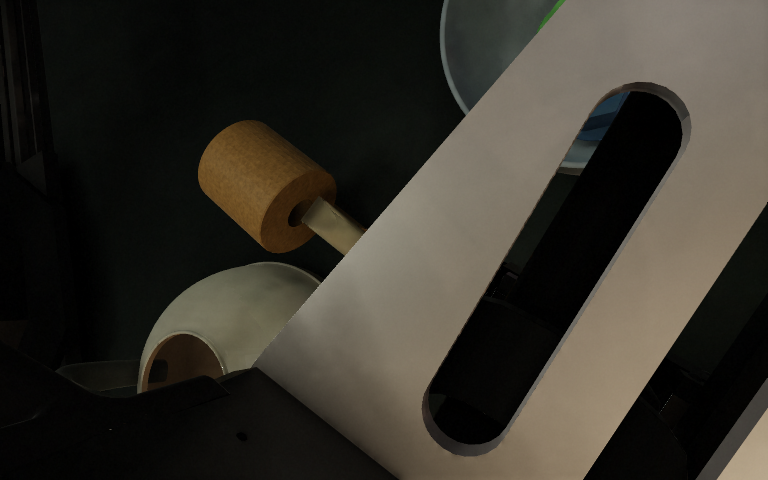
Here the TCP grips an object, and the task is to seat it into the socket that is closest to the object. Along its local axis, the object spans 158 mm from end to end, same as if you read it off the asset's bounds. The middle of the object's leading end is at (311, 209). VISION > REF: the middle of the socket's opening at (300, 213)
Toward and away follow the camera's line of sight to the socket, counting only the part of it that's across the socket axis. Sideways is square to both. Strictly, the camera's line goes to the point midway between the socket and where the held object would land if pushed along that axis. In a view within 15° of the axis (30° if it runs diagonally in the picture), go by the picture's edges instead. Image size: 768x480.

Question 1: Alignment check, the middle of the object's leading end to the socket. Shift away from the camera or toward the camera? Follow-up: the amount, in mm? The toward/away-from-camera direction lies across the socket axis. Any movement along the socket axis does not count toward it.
Toward, 2 mm

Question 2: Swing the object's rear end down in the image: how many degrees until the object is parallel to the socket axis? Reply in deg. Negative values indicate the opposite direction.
0.6

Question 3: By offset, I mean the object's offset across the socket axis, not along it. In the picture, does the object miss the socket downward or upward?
It misses upward in the picture.

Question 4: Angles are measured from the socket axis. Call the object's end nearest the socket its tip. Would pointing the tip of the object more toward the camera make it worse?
No

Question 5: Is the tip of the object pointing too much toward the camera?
No
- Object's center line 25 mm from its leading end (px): (344, 235)
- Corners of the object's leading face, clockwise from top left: (318, 194), (322, 198), (304, 223), (299, 219)
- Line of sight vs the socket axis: 56.4°
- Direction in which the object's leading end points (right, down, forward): [-0.62, -0.46, 0.63]
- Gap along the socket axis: 1 mm
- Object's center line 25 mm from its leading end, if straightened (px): (351, 241)
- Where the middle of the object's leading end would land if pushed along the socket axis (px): (309, 207)
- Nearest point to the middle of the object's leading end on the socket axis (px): (302, 214)
